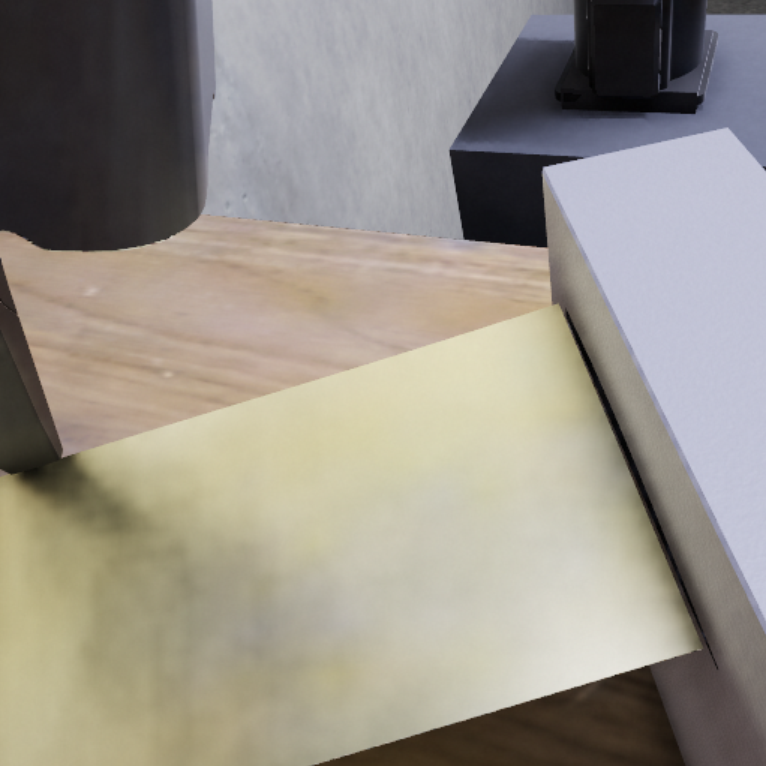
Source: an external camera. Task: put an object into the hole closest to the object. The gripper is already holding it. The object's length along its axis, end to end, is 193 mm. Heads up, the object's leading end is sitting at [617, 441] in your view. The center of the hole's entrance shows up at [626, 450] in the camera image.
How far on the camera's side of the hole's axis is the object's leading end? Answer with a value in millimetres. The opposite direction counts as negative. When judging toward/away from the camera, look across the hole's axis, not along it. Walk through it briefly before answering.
Leading end at [617, 441], hole at [626, 450]
Gap along the axis ≈ 1.8 mm
Pushed straight in, it lands at [626, 439]
Its miss has a component of 2.7 px closer to the camera
Scale that way ≈ 1.13 px/mm
Offset = 2.7 / 1.13 = 2.4 mm
=> 2.4

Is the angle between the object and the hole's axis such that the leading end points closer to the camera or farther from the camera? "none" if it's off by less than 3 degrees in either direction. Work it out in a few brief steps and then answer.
Leading end at [617, 441]
50 mm back along its center line: [355, 521]
If it were straight, that would be at [347, 504]
The difference has a component of 3.0 px farther from the camera
At about 0.77 px/mm, that's 3.0 / 0.77 = 3.9 mm
Its tail end leans asin(3.9 / 50) = 4° that way, so its leading end points closer to the camera
=> closer

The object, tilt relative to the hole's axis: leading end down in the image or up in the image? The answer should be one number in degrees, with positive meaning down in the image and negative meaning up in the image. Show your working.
Leading end at [617, 441]
50 mm back along its center line: [355, 521]
If it were straight, that would be at [347, 504]
The difference has a component of 17.8 px down in the image
At about 5.58 px/mm, that's 17.8 / 5.58 = 3.2 mm
Its tail end leans asin(3.2 / 50) = 4° that way, so its leading end points up in the image
=> -4

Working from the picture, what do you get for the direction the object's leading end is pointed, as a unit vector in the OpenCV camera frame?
[0.96, -0.29, -0.02]

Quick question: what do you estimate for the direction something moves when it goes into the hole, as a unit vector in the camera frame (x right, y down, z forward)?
[0.97, -0.22, 0.05]

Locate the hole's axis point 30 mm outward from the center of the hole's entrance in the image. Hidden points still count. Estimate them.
[468, 487]
